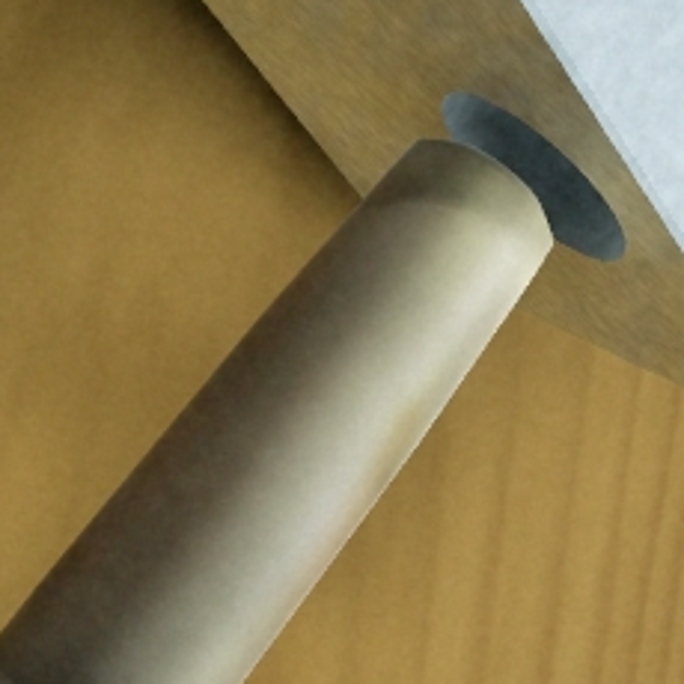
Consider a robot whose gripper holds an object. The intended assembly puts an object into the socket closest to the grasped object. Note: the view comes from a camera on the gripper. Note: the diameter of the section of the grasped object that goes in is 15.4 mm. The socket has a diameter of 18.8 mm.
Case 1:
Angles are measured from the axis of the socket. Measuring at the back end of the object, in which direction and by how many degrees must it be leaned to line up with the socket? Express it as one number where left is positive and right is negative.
+4°
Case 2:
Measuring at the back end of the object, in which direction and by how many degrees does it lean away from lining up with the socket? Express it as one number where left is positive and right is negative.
-4°
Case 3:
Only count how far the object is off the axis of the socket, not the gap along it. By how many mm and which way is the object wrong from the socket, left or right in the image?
2 mm left
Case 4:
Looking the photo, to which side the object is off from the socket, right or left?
Left
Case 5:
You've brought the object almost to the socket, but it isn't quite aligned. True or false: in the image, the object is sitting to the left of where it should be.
True
